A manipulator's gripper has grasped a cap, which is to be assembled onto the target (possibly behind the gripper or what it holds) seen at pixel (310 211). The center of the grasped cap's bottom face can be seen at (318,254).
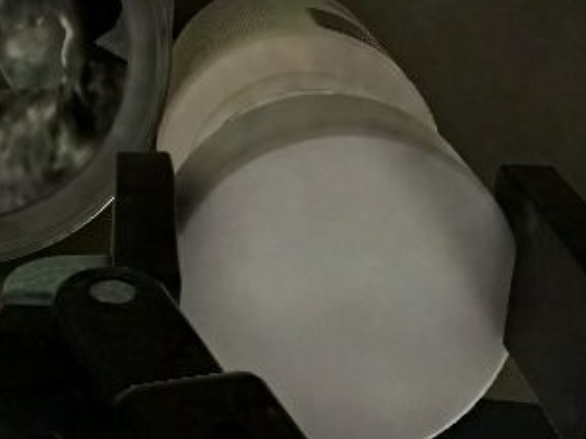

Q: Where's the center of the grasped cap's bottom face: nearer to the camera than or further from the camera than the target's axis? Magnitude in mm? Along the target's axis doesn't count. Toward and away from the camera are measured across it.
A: Nearer, 3.6 mm
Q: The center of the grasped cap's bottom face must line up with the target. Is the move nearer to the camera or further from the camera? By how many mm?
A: Further, 3.6 mm
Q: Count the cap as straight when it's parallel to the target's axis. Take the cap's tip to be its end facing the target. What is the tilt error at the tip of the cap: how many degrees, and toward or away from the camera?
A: 5° toward the camera
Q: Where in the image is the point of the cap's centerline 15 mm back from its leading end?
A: (337,302)
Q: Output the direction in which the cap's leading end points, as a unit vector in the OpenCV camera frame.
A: [0.01, -0.22, 0.97]
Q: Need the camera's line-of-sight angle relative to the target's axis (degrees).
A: 19°
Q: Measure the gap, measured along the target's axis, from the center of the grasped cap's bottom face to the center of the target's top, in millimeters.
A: 29.4 mm
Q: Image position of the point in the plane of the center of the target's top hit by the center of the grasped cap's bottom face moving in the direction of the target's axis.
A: (299,192)
